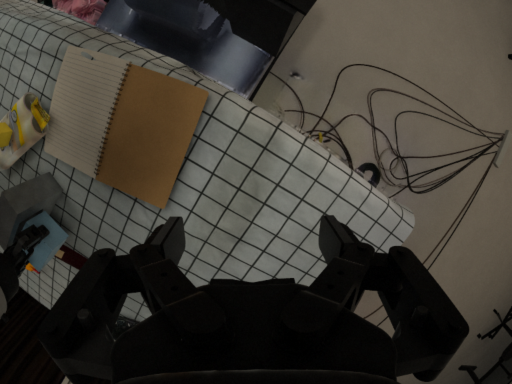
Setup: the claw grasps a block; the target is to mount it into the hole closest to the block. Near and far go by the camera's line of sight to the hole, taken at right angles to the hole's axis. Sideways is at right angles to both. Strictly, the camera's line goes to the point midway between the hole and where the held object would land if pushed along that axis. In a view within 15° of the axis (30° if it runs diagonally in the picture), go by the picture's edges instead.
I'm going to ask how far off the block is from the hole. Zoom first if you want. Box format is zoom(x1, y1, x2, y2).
zoom(0, 190, 100, 290)
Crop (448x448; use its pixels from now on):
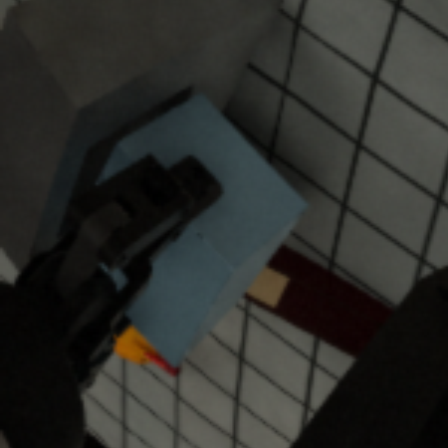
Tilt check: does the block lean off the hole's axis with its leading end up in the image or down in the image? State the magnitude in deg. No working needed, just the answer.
3° down
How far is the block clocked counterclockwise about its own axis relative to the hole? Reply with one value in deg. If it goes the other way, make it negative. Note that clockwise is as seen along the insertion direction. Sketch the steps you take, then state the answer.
Across its leading end, its midline runs from (103, 217) to (161, 114)
Matched to the hole, that would run from (111, 211) to (152, 120)
So it's rolled about 11° clockwise
=> -11
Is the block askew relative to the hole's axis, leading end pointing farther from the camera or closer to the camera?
Closer
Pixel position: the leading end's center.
(130, 167)
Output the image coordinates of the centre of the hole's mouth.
(124, 160)
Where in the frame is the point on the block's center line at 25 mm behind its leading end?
(168, 209)
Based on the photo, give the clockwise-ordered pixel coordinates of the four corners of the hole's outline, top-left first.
(89, 145), (197, 80), (153, 173), (55, 240)
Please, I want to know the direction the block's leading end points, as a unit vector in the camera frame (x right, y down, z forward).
[-0.65, -0.70, -0.31]
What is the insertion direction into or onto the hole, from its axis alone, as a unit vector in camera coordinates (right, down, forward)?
[-0.66, -0.71, -0.24]
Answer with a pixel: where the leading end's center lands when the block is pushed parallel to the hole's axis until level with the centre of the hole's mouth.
(125, 160)
